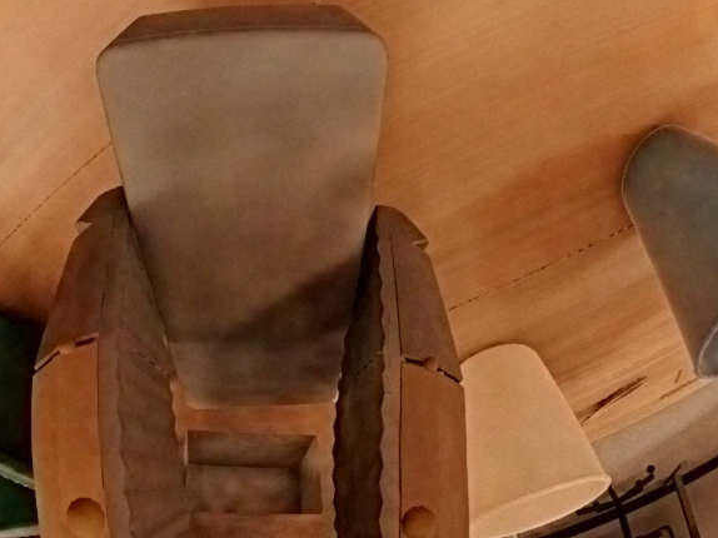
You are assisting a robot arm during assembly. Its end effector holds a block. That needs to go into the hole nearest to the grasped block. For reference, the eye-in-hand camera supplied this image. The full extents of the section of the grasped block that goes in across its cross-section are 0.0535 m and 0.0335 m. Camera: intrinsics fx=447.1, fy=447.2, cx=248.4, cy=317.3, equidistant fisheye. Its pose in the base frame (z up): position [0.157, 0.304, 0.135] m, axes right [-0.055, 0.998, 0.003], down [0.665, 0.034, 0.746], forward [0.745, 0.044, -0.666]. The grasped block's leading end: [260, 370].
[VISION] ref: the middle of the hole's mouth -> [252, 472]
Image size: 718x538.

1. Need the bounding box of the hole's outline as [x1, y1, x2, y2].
[179, 429, 323, 513]
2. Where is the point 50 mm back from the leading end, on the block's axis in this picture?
[255, 273]
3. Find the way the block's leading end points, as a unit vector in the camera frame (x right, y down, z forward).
[0.05, 0.66, 0.75]
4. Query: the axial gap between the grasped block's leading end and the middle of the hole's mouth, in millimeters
28 mm
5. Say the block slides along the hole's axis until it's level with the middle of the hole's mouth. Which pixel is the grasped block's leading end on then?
[251, 408]
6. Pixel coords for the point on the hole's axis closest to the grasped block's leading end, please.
[261, 441]
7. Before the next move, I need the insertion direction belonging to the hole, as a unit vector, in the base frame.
[1.00, -0.05, 0.00]
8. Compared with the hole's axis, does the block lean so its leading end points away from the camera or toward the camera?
Away
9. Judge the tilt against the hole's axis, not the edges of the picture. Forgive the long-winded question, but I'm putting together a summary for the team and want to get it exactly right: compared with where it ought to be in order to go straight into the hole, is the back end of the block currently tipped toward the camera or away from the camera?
Toward
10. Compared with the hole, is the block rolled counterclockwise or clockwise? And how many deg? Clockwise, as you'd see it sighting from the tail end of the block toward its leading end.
Counterclockwise, 1°
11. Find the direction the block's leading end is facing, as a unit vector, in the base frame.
[0.99, 0.10, -0.01]
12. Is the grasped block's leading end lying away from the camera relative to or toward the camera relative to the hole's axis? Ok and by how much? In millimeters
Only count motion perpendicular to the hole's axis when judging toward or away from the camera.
Away, 29 mm
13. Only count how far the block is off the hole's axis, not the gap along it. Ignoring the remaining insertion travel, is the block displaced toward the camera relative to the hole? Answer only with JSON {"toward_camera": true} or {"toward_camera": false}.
{"toward_camera": false}
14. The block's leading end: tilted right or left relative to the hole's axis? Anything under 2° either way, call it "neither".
Right
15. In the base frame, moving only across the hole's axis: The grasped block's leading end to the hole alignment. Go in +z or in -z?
+z
